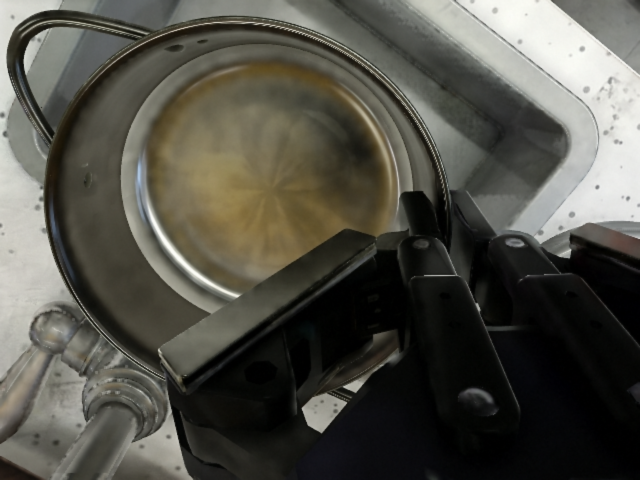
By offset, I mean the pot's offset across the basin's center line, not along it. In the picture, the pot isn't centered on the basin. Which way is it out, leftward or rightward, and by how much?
Leftward, 12 mm
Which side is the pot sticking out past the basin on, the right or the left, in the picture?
left
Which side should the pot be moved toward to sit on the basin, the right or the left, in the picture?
right
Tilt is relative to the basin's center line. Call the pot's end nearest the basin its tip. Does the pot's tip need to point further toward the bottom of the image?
Yes
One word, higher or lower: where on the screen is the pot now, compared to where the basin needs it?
lower
